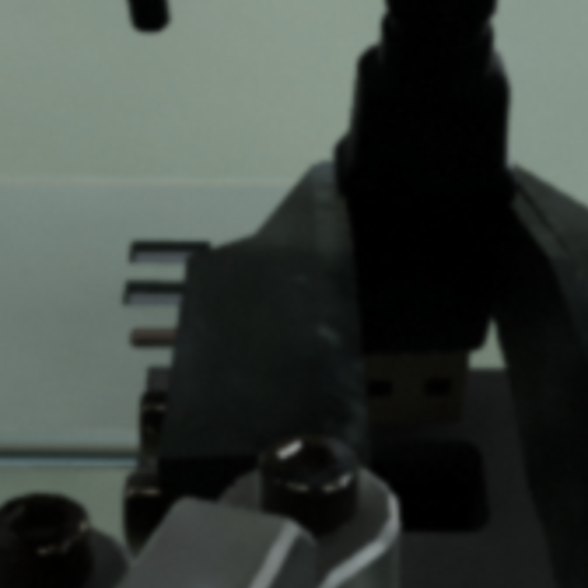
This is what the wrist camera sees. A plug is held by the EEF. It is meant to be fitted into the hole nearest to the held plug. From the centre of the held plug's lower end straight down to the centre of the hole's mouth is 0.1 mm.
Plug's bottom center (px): [402, 408]
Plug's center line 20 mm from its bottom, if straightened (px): [414, 270]
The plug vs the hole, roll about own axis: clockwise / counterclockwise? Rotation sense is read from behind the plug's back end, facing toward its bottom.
Counterclockwise
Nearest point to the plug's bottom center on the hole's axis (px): [394, 483]
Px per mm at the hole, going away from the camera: 8.0
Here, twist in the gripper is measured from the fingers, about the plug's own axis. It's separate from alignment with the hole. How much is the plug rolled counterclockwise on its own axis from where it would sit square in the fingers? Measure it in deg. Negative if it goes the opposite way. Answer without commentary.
+2
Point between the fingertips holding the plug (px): [408, 188]
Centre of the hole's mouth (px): [394, 484]
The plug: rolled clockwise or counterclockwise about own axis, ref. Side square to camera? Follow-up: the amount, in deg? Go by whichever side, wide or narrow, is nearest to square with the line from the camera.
10 degrees counterclockwise
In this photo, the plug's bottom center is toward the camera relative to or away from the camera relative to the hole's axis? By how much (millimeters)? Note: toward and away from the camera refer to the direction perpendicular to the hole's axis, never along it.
10 mm away
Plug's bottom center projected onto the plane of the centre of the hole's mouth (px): [402, 408]
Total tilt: 0 degrees
